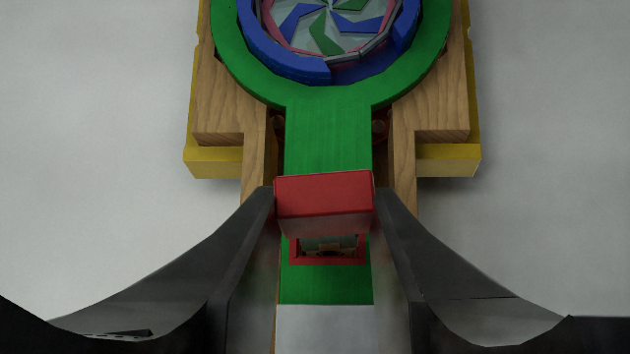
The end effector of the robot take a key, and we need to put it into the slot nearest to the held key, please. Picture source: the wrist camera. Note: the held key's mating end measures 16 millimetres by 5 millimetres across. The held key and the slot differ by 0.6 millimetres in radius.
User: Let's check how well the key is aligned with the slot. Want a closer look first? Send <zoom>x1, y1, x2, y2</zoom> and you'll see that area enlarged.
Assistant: <zoom>280, 170, 400, 290</zoom>
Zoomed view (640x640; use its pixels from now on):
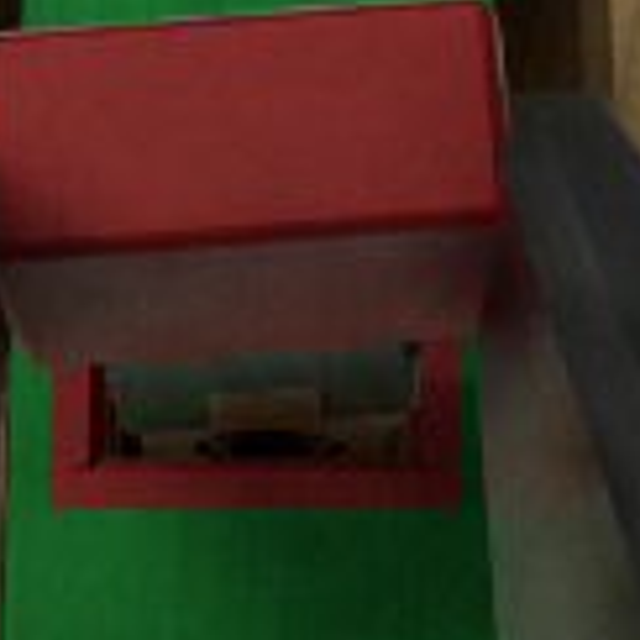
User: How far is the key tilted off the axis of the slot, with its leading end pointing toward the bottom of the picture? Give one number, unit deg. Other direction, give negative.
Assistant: -2
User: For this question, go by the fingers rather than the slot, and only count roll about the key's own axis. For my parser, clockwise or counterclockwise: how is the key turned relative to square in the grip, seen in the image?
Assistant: counterclockwise
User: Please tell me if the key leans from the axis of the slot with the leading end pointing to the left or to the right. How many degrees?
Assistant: 1° left
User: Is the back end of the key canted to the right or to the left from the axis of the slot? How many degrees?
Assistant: 1° right
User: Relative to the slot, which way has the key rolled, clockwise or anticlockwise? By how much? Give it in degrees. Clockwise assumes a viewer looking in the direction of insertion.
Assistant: 5° anticlockwise
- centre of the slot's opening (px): (253, 403)
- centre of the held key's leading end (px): (268, 394)
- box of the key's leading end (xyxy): [136, 354, 400, 434]
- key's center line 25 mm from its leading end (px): (256, 284)
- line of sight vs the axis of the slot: 15°
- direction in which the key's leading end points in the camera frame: [0.05, 0.31, 0.95]
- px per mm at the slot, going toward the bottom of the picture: 17.4
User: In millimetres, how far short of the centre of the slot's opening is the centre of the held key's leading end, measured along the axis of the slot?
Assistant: Unclear when looking along the axis: roughly 0 to 12 mm. A look from the side would help.
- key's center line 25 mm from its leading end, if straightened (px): (246, 263)
